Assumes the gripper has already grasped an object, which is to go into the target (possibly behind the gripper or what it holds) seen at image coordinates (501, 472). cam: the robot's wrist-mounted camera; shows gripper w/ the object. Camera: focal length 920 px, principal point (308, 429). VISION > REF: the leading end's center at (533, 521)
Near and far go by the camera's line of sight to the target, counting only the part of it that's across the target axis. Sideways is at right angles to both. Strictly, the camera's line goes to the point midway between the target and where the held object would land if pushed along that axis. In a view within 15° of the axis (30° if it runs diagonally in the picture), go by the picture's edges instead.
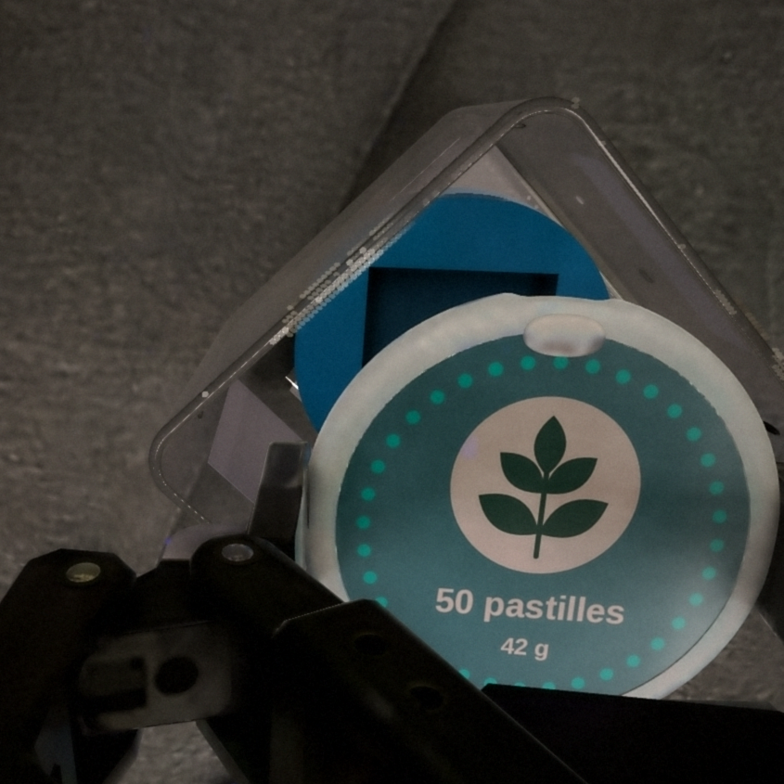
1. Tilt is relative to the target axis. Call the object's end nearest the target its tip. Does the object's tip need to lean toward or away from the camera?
It needs to lean toward the camera.
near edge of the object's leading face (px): (440, 312)
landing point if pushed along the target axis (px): (508, 466)

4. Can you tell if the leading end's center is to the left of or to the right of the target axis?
right

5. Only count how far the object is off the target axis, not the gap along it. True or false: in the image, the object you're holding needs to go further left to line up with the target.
True

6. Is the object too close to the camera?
Yes.

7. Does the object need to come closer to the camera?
No.
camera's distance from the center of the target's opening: 17.7 cm
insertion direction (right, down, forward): [-0.01, -0.43, 0.90]
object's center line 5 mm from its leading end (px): (538, 533)
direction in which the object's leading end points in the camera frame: [0.06, -0.28, 0.96]
